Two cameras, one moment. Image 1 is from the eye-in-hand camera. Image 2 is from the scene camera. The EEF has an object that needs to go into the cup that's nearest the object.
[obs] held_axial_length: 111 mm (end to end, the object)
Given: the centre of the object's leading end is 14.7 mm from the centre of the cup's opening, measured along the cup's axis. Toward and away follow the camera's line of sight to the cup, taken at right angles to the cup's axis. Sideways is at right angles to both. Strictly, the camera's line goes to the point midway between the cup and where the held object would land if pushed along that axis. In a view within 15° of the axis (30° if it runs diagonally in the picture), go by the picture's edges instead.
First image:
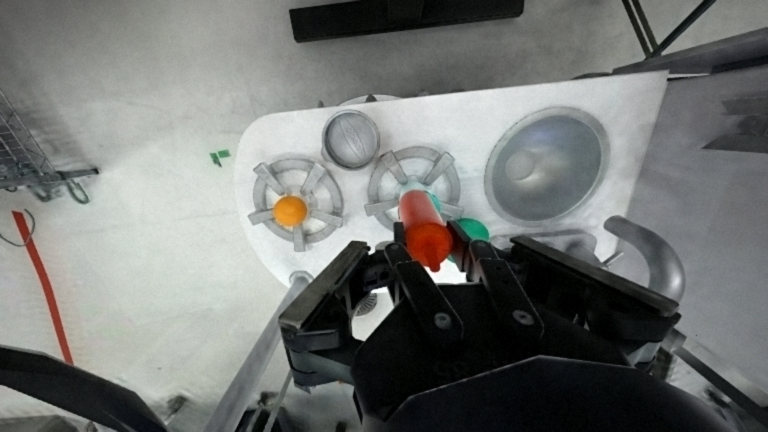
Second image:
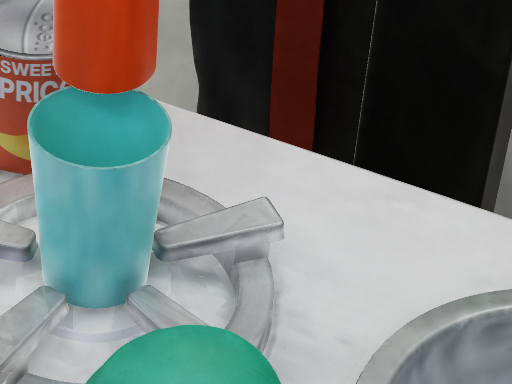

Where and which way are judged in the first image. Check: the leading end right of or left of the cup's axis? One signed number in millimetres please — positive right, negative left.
-2.1

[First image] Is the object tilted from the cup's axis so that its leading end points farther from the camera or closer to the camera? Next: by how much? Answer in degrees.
Closer, 1°

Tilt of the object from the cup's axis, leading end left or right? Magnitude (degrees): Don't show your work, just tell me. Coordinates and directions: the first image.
0°

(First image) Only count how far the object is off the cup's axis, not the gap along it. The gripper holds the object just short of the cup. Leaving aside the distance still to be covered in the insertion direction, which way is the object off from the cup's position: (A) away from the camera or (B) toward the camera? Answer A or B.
B

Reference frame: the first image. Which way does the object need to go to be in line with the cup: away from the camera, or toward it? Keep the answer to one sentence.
It needs to go away from the camera.

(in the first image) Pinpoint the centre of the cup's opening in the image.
(419, 211)

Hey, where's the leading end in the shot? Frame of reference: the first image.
(415, 205)

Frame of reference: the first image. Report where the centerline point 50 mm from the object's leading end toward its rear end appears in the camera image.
(421, 224)

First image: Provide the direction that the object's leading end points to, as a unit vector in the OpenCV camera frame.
[0.03, -0.37, 0.93]

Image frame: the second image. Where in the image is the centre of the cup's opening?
(100, 124)

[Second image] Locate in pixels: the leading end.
(104, 64)

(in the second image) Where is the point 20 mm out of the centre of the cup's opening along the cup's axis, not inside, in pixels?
(101, 75)

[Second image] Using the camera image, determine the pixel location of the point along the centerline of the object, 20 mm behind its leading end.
(106, 15)

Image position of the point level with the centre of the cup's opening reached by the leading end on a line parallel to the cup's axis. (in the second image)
(103, 100)

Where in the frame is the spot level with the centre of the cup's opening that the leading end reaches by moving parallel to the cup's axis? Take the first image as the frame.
(413, 201)

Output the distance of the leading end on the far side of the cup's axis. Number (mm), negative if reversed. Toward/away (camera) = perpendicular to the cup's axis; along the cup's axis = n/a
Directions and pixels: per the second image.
13.9

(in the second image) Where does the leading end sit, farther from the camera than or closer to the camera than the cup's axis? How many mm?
Farther, 13.9 mm
